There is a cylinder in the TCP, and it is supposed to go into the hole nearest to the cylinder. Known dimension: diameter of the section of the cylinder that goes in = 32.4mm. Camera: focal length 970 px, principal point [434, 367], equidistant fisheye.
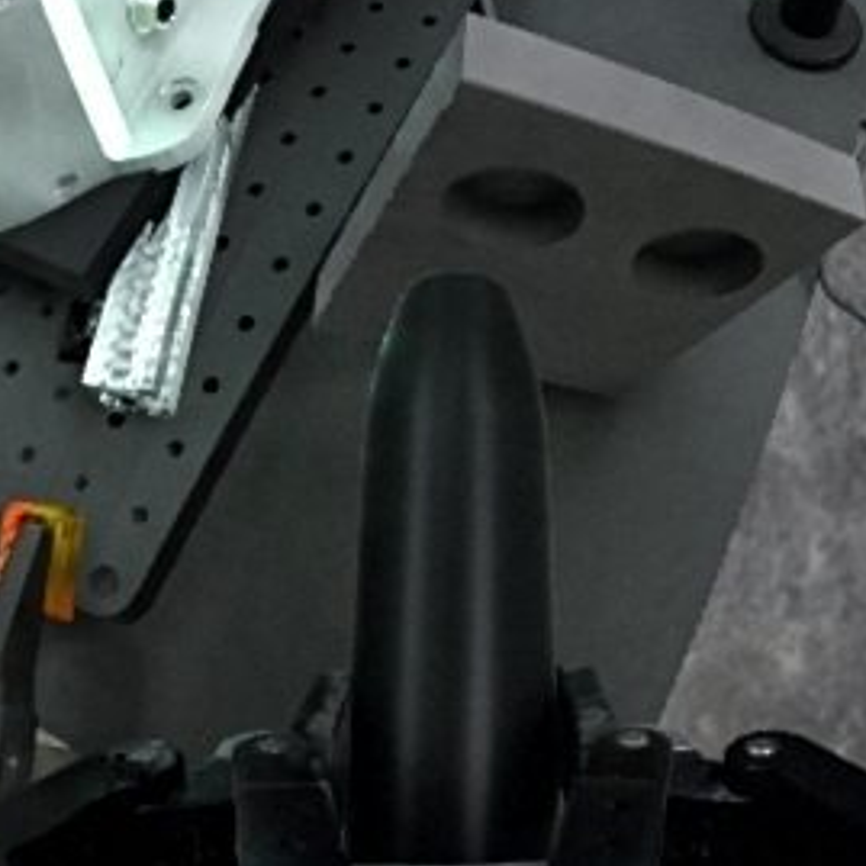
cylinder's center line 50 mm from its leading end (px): [455, 505]
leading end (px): [455, 298]
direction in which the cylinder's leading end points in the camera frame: [0.01, -0.87, 0.49]
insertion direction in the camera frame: [0.07, -0.90, 0.42]

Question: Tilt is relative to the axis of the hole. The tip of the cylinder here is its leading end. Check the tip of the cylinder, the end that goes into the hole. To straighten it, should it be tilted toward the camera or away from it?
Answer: Toward the camera

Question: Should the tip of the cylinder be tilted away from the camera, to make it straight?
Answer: No
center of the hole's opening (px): [511, 210]
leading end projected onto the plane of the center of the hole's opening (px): [462, 206]
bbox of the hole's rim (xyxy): [438, 166, 585, 250]

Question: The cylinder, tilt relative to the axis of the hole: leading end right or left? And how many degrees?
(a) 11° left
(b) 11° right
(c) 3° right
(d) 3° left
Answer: d

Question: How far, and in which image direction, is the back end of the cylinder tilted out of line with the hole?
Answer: 3° to the right

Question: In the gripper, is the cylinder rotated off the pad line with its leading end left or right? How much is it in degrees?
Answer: right, 1°
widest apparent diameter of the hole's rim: 148 px
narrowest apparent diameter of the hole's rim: 83 px
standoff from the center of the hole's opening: 2.5 cm
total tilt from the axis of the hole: 6°
